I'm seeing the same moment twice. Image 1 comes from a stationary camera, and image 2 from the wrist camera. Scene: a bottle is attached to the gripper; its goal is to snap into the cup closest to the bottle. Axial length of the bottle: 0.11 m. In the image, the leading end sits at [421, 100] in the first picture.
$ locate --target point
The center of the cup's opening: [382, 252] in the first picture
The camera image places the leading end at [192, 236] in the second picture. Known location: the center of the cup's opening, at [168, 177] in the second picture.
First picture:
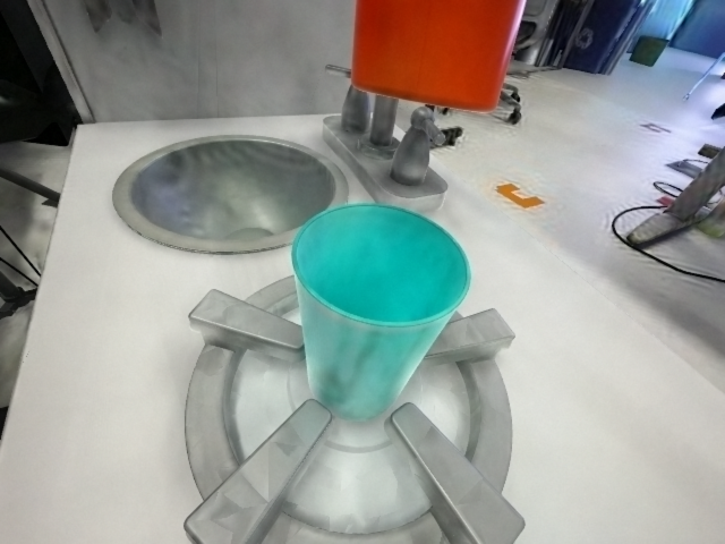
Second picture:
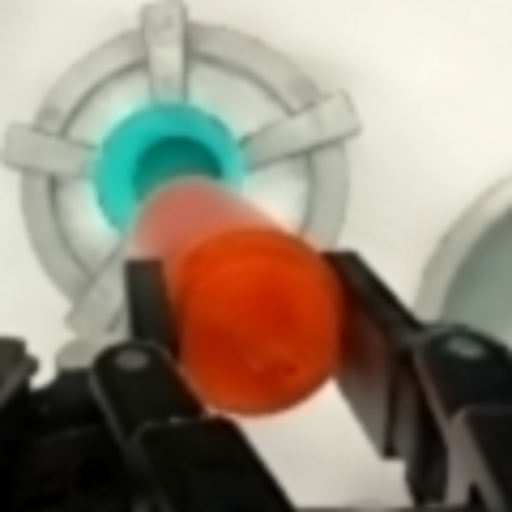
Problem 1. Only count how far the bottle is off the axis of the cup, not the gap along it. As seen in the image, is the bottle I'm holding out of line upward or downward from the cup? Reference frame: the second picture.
downward
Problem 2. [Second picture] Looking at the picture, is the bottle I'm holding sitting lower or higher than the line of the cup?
lower
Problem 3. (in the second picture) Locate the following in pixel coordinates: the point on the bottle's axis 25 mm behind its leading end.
[202, 260]
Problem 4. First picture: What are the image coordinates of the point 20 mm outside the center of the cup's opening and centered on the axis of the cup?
[397, 187]
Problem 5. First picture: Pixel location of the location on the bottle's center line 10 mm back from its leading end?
[431, 51]
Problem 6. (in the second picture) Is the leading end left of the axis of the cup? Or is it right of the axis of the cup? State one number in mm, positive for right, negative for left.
8.5
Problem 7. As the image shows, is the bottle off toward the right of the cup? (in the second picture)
Yes
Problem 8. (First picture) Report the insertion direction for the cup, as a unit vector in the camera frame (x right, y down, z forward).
[-0.13, 0.71, 0.70]
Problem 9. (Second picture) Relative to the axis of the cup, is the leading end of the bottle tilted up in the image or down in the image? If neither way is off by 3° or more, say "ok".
up
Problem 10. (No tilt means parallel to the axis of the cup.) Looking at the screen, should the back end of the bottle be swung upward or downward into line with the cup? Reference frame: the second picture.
upward
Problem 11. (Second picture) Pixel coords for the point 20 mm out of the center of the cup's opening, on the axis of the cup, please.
[164, 175]
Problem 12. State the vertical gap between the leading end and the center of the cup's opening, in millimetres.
33.2 mm
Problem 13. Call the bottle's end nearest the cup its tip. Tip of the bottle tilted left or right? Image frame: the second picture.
Left
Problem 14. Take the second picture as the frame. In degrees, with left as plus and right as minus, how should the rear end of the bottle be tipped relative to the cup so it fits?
+7°
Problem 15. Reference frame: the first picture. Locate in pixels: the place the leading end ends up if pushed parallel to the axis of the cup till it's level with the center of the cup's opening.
[394, 214]
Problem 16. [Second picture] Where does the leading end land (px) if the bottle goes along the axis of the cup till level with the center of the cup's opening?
[195, 232]
